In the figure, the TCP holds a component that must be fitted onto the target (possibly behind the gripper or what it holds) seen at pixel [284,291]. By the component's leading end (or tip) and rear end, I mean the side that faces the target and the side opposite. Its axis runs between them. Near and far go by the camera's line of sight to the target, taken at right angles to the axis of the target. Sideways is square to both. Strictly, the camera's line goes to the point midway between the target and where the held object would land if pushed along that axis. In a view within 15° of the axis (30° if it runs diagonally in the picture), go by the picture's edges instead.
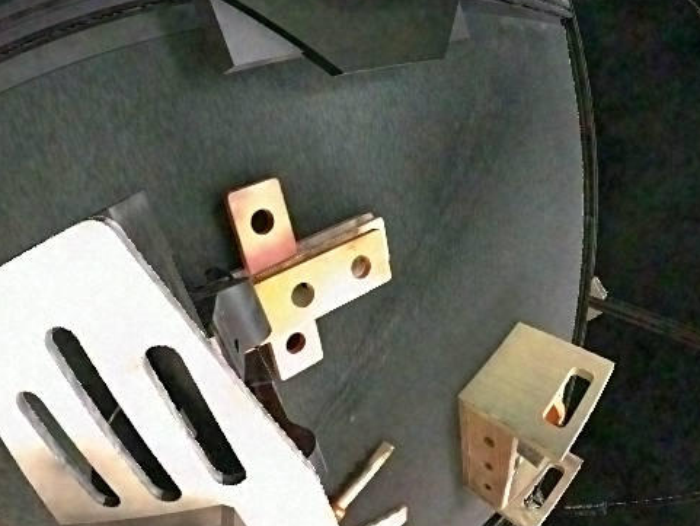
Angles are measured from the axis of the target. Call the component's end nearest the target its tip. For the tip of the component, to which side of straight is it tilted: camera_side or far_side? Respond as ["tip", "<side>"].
["tip", "far_side"]

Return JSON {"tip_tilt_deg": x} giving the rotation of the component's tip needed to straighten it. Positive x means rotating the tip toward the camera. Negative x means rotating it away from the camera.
{"tip_tilt_deg": 6}

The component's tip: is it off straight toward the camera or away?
Away, by 6°.

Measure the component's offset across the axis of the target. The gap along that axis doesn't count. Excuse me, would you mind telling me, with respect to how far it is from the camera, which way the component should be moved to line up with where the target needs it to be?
Nearer the camera

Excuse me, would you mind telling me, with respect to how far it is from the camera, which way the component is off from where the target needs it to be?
Too far from the camera

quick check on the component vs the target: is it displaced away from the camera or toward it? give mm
away from the camera, 2.7 mm

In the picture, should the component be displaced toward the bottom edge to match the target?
Yes

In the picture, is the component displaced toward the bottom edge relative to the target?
No
